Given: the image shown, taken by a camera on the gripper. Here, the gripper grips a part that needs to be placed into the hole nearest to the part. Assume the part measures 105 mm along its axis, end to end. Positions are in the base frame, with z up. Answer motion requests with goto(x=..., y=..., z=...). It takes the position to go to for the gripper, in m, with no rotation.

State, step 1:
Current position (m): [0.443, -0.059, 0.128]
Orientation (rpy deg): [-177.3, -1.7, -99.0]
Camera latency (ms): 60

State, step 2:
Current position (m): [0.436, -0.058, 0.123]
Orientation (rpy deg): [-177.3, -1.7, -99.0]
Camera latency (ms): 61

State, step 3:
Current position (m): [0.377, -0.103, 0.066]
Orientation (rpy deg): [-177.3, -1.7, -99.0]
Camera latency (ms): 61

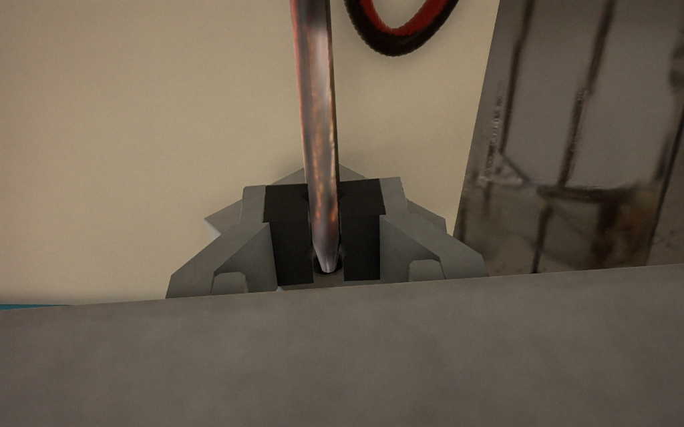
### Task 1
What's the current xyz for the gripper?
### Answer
[0.377, -0.103, 0.066]
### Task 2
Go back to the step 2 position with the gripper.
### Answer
goto(x=0.436, y=-0.058, z=0.123)
